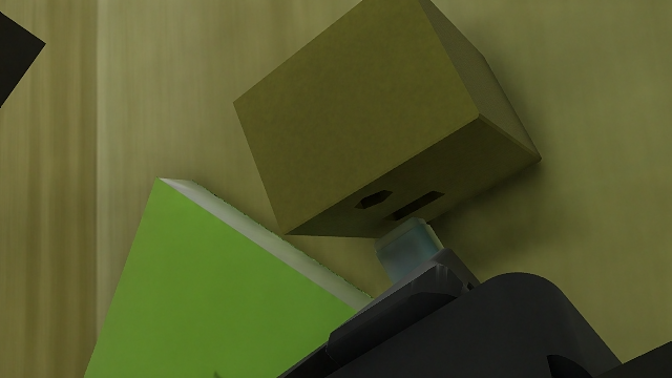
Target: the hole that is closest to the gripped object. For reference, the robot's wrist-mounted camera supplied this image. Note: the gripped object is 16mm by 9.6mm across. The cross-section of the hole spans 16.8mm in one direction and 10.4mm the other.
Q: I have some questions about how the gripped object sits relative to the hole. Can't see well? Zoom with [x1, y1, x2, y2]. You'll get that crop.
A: [310, 130, 490, 310]
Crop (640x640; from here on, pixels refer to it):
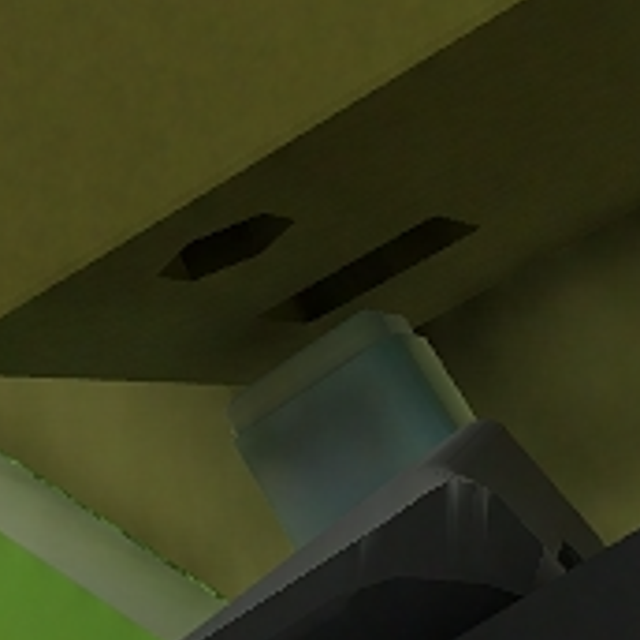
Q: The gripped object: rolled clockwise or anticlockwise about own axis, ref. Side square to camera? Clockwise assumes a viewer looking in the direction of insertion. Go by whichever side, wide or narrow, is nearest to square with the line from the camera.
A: Anticlockwise
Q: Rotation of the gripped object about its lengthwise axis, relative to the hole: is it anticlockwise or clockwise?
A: Clockwise
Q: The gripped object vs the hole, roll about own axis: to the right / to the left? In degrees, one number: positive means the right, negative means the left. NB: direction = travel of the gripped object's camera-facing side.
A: 6
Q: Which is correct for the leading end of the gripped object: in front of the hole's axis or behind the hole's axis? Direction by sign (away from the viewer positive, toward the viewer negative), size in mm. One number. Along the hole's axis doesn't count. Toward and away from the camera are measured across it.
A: 4.3
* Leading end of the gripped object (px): (310, 357)
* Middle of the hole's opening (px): (368, 272)
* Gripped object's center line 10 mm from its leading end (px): (375, 465)
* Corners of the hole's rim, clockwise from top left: (252, 318), (434, 214), (483, 227), (308, 324)
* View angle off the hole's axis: 76°
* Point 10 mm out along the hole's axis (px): (422, 388)
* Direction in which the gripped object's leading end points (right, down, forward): [-0.48, -0.82, 0.32]
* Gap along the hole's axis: 3.4 mm
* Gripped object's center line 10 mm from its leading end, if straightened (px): (361, 472)
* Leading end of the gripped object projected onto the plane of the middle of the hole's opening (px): (293, 320)
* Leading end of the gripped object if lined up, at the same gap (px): (386, 310)
